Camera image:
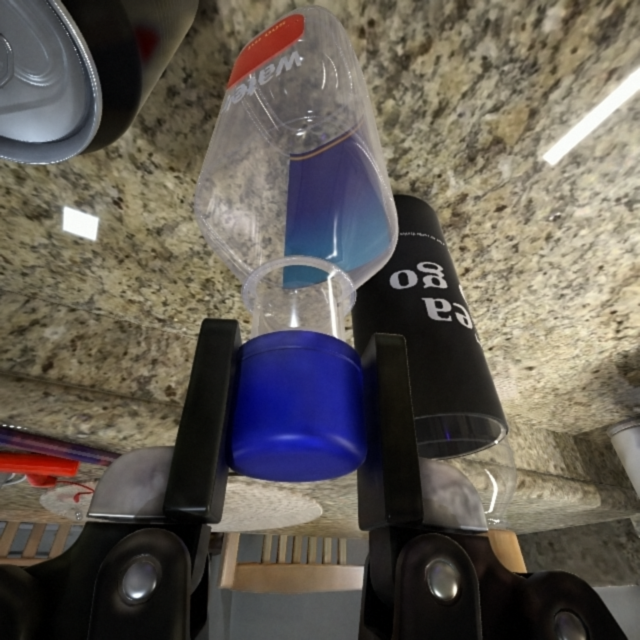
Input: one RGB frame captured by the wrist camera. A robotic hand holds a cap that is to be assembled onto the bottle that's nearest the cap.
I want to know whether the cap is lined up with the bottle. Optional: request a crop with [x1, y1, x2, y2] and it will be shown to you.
[150, 250, 420, 520]
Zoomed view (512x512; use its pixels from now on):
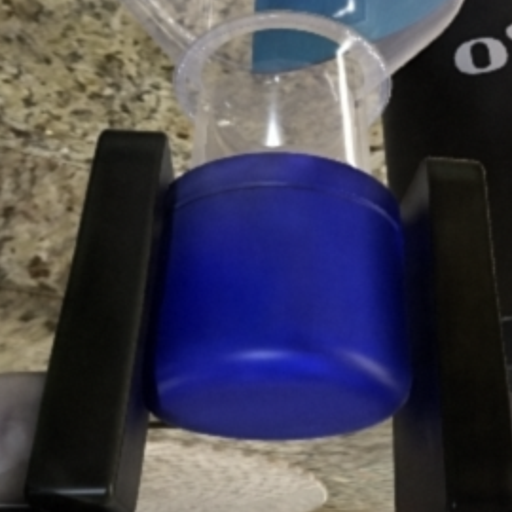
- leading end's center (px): [279, 220]
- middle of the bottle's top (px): [280, 199]
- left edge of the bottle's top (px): [186, 198]
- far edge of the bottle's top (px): [279, 243]
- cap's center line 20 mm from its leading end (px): [274, 380]
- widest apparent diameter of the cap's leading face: 244 px
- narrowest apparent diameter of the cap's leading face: 123 px
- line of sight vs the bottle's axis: 58 degrees
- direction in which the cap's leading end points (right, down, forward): [-0.01, -0.80, 0.60]
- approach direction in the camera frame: [-0.02, -0.80, 0.60]
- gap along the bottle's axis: 5.9 mm
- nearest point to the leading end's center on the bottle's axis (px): [280, 237]
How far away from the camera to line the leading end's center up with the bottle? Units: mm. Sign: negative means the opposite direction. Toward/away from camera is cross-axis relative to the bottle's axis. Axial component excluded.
4.5
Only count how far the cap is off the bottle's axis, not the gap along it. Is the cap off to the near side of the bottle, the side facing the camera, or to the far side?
near
